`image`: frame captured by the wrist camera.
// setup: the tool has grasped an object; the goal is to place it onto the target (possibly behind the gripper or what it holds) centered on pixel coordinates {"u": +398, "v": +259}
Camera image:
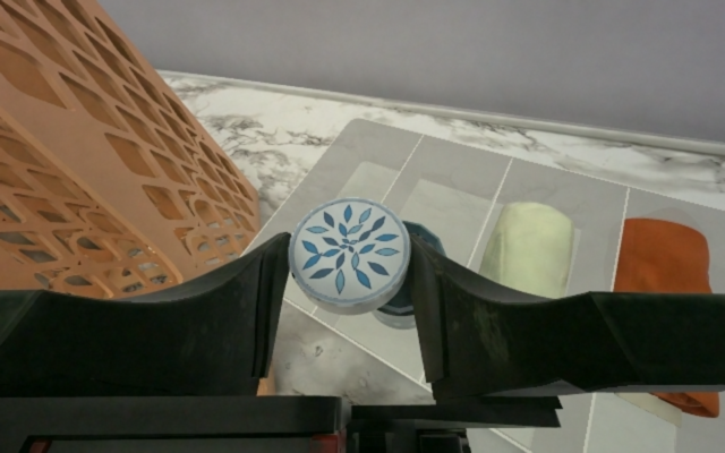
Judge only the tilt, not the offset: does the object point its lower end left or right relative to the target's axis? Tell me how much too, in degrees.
Left, 6.3°
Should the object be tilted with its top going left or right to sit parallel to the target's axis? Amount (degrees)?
Left, 6.3°
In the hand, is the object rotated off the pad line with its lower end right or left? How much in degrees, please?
Right, 3.7°
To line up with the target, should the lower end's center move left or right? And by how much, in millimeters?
Right, 26.5 mm
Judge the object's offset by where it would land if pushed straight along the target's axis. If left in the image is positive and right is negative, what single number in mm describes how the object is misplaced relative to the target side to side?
+26.5 mm
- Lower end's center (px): [351, 257]
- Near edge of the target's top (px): [414, 305]
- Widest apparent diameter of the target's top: 94 px
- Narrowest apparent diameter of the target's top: 87 px
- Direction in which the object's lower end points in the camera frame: [0.05, 0.54, 0.84]
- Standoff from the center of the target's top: 14.3 mm
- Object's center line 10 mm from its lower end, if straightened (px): [347, 250]
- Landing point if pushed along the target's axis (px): [355, 267]
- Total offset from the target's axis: 26.7 mm
